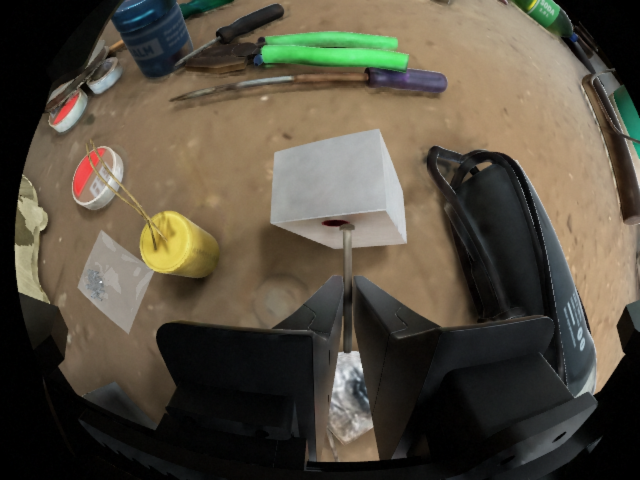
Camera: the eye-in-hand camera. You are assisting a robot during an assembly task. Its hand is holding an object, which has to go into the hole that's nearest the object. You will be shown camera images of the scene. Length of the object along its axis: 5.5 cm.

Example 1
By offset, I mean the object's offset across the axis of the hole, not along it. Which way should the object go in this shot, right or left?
It should go left.

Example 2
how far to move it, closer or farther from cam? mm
farther, 4.7 mm

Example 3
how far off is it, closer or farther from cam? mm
closer, 4.7 mm

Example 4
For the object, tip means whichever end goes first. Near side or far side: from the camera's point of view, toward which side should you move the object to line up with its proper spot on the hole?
Far side
